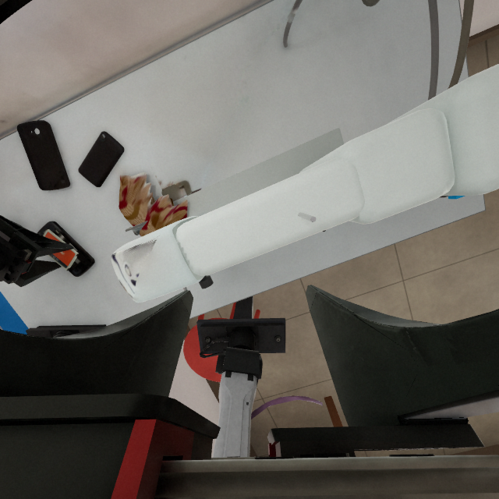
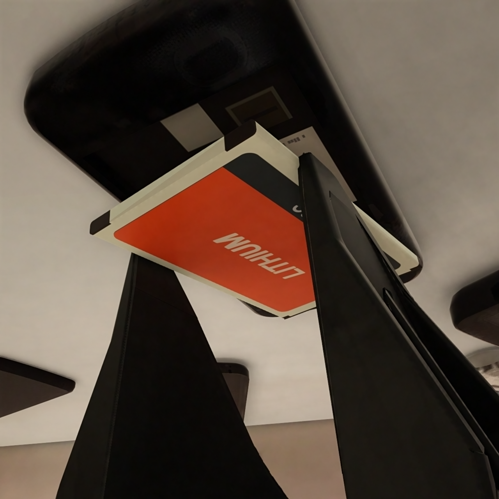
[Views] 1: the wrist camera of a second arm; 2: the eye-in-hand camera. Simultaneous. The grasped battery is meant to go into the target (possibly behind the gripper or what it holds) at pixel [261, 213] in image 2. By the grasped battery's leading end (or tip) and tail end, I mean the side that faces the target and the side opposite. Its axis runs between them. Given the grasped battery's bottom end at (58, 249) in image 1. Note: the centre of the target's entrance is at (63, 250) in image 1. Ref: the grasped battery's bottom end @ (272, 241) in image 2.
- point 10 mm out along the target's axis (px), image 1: (59, 251)
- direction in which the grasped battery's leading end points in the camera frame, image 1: [0.10, -0.20, 0.98]
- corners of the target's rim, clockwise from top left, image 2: (79, 157), (284, 58), (399, 256), (248, 300)
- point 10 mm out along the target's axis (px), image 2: (263, 241)
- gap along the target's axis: 6.9 mm
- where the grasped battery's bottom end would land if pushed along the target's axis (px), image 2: (271, 222)
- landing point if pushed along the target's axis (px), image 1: (61, 249)
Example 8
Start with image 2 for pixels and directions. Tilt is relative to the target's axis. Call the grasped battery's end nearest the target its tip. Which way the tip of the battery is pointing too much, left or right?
It points too much to the left.
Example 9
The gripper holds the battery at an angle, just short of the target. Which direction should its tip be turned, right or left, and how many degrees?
Right, 3 degrees
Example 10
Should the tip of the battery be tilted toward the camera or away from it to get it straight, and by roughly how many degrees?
Away from the camera, 4°
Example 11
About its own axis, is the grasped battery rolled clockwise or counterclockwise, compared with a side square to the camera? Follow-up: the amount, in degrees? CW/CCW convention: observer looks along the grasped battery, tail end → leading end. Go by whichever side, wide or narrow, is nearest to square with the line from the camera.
33° counterclockwise
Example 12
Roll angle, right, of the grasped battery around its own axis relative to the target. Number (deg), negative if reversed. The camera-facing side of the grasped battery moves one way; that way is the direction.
-10
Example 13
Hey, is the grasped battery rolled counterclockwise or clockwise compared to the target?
counterclockwise
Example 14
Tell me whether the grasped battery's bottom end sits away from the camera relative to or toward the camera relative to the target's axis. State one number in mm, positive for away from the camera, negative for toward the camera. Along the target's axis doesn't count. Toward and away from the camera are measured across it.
4.8
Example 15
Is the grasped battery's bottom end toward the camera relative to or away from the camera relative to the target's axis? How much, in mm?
4.8 mm away
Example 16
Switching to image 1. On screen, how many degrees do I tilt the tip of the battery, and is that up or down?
4°, up
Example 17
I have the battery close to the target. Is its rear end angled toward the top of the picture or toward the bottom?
Top
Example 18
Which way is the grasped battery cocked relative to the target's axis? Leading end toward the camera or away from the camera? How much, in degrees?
3° toward
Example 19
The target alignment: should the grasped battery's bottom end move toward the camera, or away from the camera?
toward
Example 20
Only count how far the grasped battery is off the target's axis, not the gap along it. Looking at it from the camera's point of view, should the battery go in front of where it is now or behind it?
front
